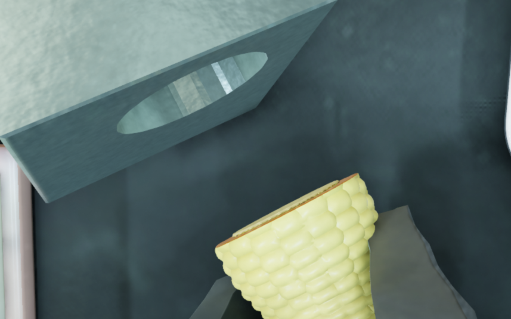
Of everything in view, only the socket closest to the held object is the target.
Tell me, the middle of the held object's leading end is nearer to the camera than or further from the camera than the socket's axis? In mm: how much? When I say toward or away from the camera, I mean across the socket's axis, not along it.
nearer, 2.8 mm

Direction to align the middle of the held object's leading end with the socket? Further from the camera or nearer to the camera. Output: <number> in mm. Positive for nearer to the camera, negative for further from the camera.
-2.8

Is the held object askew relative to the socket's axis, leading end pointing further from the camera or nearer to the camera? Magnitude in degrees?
nearer, 1 degree
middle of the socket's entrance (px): (193,94)
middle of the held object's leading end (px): (284,207)
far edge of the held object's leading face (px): (282,206)
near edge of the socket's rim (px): (182,77)
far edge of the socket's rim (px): (202,107)
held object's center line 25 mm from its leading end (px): (334,303)
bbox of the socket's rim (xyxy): [116, 51, 267, 133]
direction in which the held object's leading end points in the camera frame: [-0.46, -0.88, 0.09]
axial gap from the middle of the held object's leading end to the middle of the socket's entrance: 34.6 mm
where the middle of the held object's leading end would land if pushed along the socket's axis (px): (218,79)
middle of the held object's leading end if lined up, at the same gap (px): (258,220)
